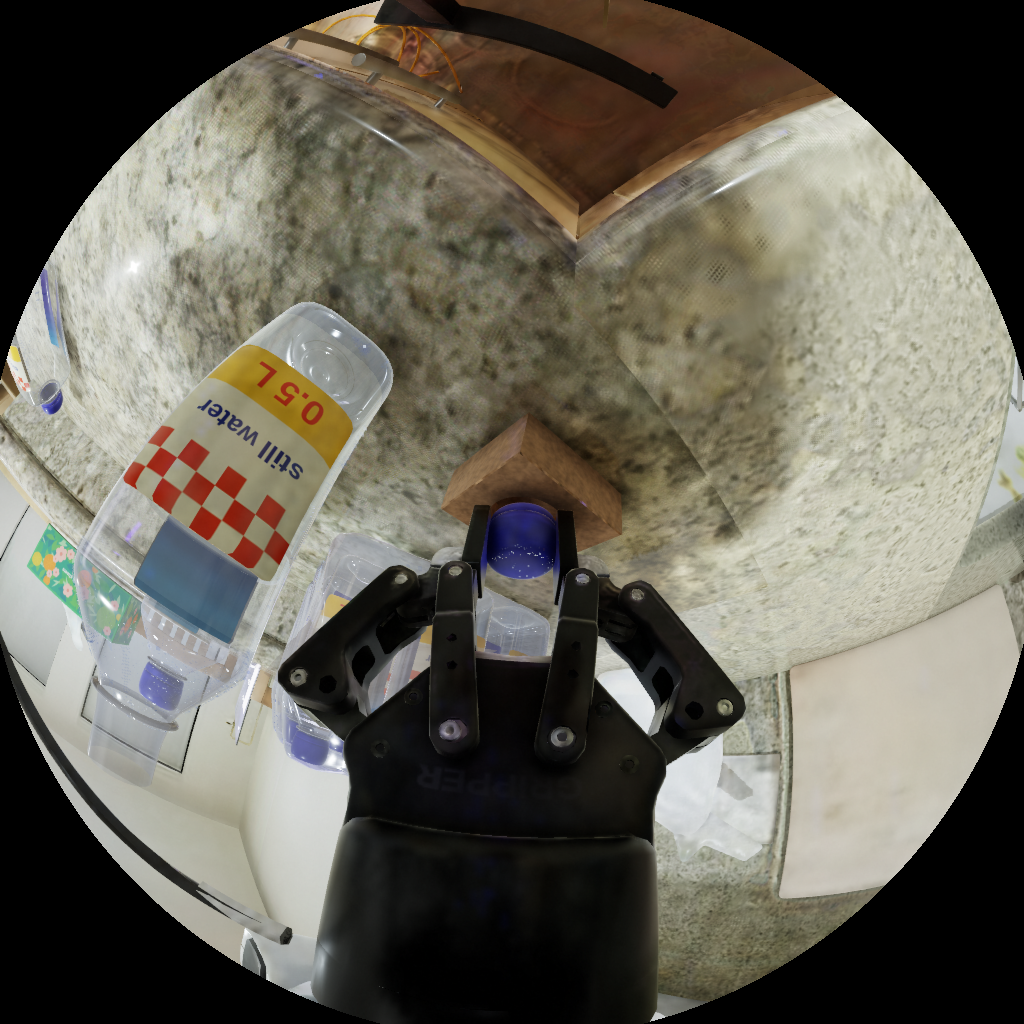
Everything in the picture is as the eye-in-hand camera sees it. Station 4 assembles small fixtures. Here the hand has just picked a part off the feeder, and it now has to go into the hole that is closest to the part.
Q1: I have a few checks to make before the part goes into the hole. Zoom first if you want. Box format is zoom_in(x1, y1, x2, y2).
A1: zoom_in(450, 470, 590, 610)
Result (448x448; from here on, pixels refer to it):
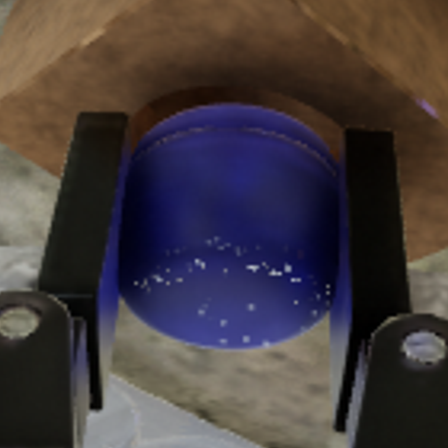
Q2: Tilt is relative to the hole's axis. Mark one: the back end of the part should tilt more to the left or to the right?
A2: left
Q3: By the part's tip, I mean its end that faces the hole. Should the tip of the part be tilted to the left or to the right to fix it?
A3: The tip should be tilted to the right.
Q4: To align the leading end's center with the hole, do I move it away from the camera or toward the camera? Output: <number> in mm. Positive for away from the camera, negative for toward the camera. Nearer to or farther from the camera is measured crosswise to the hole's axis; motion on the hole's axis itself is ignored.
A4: 6.7
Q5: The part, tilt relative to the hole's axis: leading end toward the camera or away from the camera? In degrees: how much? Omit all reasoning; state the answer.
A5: 1.3 degrees away
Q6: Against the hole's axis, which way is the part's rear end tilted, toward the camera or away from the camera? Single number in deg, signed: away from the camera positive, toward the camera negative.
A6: -1.3
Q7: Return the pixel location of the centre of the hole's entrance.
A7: (242, 166)
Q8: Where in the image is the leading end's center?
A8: (234, 165)
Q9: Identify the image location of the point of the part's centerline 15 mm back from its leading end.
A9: (228, 254)
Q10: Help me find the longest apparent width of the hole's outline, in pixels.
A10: 248
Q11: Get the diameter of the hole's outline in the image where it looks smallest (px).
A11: 145
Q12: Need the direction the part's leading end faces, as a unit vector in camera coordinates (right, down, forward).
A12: [0.07, -0.78, 0.62]
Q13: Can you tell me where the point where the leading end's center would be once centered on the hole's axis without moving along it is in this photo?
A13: (237, 192)
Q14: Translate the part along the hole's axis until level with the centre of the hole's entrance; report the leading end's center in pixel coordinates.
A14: (239, 138)
